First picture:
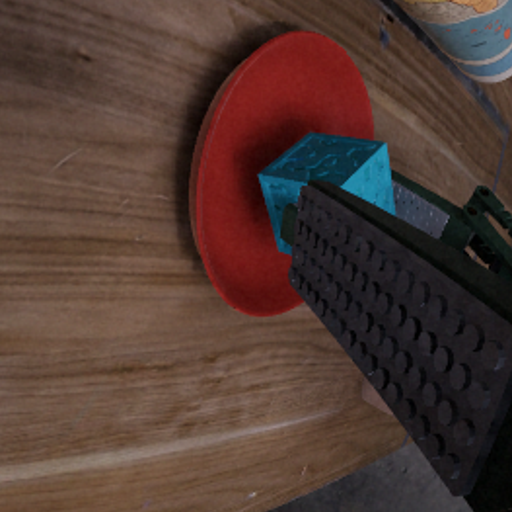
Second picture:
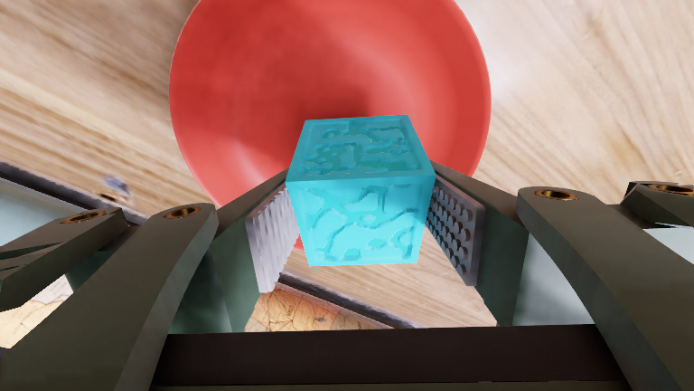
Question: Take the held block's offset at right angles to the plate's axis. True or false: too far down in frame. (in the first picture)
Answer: True
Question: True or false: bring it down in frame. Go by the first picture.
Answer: False
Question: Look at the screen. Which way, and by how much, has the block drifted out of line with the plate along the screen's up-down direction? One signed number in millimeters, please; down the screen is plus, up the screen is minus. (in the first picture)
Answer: +7.7 mm
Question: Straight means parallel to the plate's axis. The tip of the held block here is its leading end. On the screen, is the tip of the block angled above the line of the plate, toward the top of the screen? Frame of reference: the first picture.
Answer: No
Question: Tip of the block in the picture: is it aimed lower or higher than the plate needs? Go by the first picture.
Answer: lower
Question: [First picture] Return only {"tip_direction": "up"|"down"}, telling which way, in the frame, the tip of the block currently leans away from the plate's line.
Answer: {"tip_direction": "down"}
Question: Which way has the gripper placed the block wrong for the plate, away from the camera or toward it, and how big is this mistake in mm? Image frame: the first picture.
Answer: Toward the camera, 11.7 mm.
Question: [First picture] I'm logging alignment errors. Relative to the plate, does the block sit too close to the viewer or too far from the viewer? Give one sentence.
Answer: It sits too close to the viewer.
